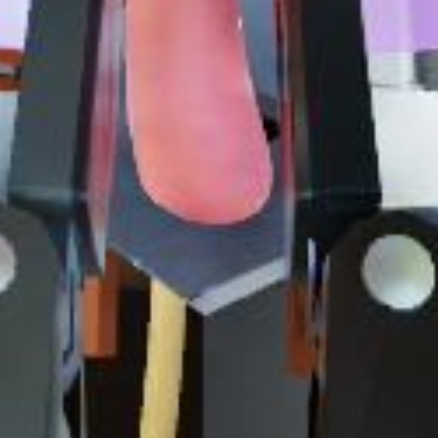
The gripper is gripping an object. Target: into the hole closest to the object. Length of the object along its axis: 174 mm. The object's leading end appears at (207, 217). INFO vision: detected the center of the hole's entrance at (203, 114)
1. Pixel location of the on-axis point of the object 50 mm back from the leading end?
(201, 59)

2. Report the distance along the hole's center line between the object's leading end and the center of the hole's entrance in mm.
Hard to tell from nearly end-on: about 0 to 7 mm. A look from the side would help.

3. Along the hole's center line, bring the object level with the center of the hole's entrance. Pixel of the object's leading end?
(207, 217)

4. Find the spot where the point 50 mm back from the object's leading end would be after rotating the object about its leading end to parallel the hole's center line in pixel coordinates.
(170, 163)

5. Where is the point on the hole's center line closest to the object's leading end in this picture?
(203, 113)

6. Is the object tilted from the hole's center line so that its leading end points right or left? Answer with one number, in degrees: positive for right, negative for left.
-4

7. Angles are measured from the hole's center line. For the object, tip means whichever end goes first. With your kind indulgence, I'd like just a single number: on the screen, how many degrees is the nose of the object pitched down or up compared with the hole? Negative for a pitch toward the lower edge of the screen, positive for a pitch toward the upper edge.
-15°

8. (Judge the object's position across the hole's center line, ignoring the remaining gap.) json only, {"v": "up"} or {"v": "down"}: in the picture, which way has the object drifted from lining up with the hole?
{"v": "down"}
